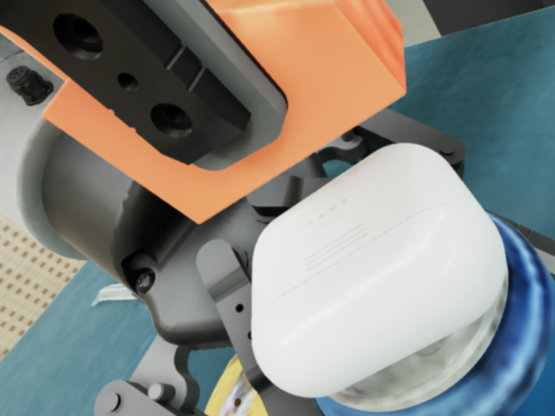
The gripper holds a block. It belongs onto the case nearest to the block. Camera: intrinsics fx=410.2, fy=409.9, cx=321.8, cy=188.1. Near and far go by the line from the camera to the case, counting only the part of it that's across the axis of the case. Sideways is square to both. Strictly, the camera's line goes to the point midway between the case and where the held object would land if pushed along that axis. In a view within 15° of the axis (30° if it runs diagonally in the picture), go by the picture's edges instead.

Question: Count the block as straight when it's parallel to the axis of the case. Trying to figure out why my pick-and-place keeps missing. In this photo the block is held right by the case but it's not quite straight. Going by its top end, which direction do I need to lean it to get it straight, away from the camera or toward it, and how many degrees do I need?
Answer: Toward the camera, 3.4°

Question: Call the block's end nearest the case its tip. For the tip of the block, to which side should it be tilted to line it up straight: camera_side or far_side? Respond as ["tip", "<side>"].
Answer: ["tip", "far_side"]

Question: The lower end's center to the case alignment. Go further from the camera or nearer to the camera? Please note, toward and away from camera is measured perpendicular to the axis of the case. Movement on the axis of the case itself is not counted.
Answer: Nearer

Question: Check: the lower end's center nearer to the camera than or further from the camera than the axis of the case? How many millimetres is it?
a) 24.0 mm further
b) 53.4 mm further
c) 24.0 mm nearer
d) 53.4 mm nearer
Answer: a

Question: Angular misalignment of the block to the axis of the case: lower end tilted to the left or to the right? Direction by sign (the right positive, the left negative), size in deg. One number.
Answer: 4.8

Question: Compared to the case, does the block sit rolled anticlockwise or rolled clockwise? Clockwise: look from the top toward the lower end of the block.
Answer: Clockwise

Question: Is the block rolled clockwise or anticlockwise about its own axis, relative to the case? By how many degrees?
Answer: 16.9° clockwise

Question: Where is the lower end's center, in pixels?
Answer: (295, 131)

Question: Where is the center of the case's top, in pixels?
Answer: (331, 230)

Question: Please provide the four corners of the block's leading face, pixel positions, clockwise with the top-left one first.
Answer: (231, 152), (403, 25), (408, 94), (198, 226)

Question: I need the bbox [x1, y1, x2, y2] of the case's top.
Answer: [251, 133, 455, 350]

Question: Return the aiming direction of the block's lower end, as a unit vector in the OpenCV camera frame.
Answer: [0.66, 0.59, 0.47]

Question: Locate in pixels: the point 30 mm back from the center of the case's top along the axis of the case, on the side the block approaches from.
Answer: (226, 124)

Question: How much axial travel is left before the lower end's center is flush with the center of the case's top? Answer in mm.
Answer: 10.7 mm

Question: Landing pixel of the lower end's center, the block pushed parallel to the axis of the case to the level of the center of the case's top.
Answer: (321, 161)
